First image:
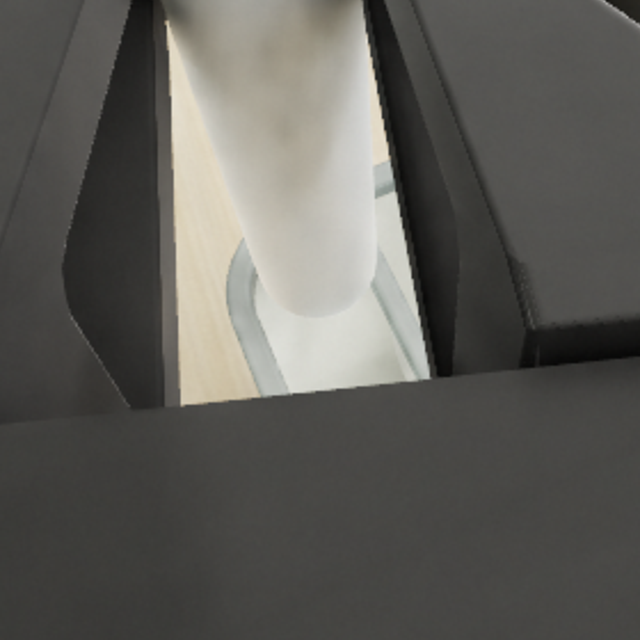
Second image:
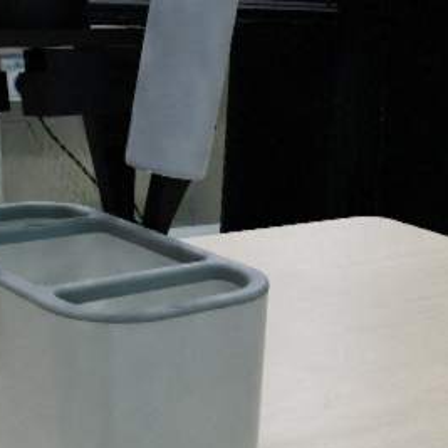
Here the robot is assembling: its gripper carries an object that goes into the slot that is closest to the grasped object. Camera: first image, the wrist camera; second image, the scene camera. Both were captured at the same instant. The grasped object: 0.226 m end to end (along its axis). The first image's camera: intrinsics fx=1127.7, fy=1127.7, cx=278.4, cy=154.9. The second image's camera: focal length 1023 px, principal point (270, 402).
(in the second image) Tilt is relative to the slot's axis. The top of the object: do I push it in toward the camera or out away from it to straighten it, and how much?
In toward the camera, 4.4 degrees
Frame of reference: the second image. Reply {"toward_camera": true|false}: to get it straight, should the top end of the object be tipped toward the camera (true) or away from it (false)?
{"toward_camera": true}
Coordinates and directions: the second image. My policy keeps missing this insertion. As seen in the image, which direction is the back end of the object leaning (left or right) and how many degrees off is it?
Right, 9.6 degrees
